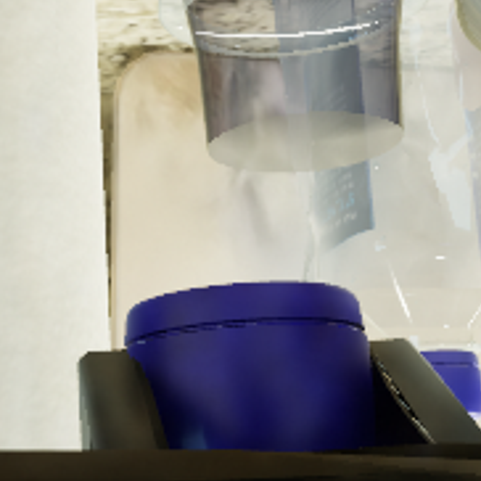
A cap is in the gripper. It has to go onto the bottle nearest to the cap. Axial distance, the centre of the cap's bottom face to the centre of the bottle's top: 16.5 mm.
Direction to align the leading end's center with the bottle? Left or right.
Right
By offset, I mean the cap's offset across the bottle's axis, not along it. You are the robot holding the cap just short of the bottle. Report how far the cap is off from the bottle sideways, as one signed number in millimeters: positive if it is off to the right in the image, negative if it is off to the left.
-9 mm
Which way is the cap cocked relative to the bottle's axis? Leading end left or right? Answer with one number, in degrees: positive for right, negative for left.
-1
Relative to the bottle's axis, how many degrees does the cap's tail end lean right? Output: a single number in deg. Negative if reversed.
1
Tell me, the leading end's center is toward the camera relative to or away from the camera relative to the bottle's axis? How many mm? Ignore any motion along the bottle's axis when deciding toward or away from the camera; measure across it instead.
Away, 12 mm
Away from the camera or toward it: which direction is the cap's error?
Away from the camera.
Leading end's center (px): [240, 304]
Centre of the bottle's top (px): [303, 145]
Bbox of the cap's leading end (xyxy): [125, 279, 358, 325]
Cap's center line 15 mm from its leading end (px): [250, 423]
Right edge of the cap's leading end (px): [358, 294]
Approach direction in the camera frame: [-0.02, -0.97, 0.25]
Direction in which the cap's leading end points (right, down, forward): [-0.05, -0.97, 0.24]
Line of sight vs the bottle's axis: 72°
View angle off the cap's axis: 80°
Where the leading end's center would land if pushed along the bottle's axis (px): [232, 179]
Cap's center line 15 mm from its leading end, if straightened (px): [247, 423]
